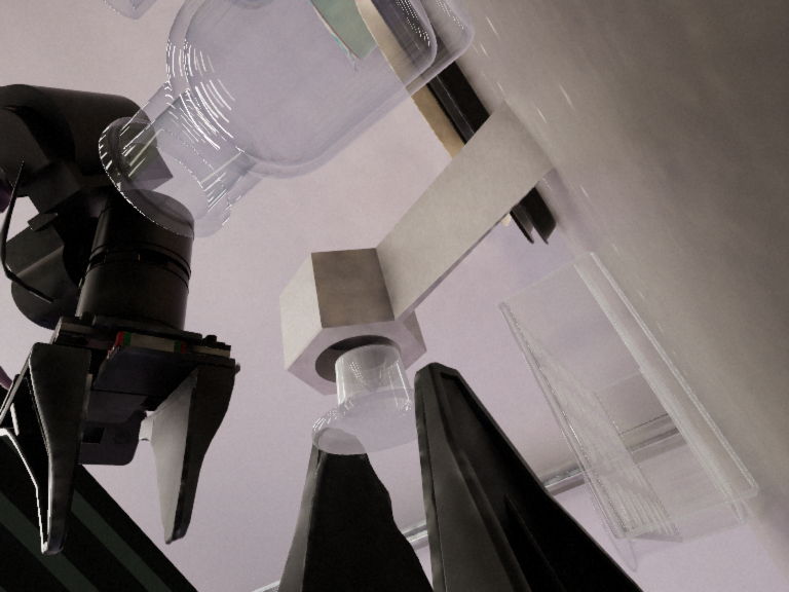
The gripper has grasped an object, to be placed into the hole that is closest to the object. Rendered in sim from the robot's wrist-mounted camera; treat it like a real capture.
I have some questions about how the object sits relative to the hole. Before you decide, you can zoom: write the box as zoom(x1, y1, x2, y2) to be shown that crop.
zoom(290, 270, 470, 450)
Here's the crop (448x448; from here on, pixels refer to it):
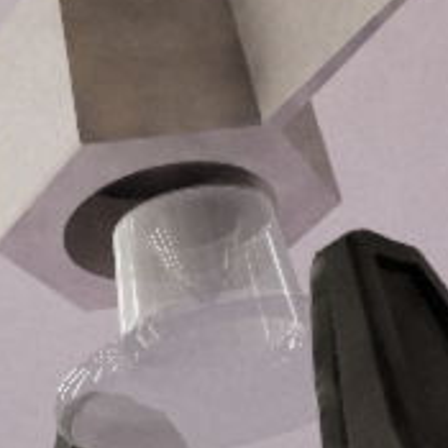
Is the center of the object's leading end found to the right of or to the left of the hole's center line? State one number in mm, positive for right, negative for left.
3
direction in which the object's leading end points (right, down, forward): [-0.22, -0.80, 0.55]
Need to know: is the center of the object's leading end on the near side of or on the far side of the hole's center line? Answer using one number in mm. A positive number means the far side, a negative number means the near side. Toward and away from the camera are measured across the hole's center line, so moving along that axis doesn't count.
-4
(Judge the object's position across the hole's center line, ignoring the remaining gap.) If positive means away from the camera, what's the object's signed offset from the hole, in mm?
-4 mm
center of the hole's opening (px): (172, 225)
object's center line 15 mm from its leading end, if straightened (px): (216, 334)
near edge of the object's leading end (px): (186, 186)
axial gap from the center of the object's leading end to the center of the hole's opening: 3 mm
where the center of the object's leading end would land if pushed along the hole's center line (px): (189, 204)
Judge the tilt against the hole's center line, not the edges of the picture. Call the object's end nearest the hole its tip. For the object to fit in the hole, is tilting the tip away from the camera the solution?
Yes
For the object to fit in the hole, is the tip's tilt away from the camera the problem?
No
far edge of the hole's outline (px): (183, 277)
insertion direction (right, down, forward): [-0.22, -0.75, 0.62]
